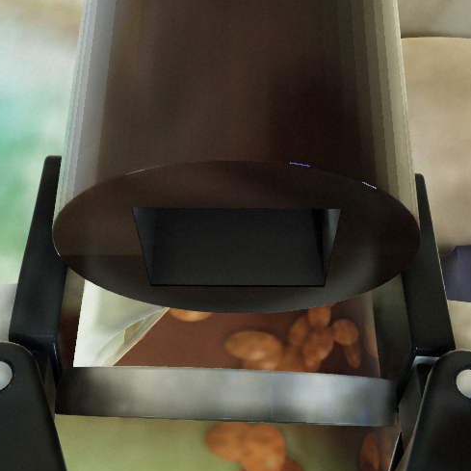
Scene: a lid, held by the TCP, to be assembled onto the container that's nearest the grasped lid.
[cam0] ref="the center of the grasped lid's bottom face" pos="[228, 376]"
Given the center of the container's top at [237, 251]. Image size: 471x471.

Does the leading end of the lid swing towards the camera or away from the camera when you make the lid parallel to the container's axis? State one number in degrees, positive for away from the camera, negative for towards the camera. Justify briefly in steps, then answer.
If it were straight, the lid would be seen about 74° from end-on
It's seen about 88° from end-on
Its tail end leans 88 - 74 = 14° away from the camera, so its leading end points towards the camera
Answer: +14
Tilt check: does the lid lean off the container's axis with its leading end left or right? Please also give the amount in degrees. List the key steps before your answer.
Leading end at [228, 376]
10 mm back along its center line: [225, 438]
If it were straight, that would be at [227, 437]
The difference has a component of 1.8 px left
At about 6.09 px/mm, that's 1.8 / 6.09 = 0.3 mm
Its tail end leans asin(0.3 / 10) = 2° that way, so its leading end points right
Answer: Right, 2°
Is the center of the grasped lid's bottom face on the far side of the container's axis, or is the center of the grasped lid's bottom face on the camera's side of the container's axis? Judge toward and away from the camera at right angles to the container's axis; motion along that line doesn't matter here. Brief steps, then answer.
Leading end at [228, 376], container at [237, 251]
Gap along the axis ≈ 11.3 mm
Pushed straight on, it lands at [229, 312]
Its miss has a component of 61.2 px away from the camera
Scale that way ≈ 2.31 px/mm
Offset = 61.2 / 2.31 = 26.5 mm
Answer: Far side
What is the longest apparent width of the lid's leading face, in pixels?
338 px
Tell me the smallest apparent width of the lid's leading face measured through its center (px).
15 px
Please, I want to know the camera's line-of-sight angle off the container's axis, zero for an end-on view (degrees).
66°
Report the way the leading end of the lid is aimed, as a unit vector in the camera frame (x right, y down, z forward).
[0.03, -0.96, 0.29]
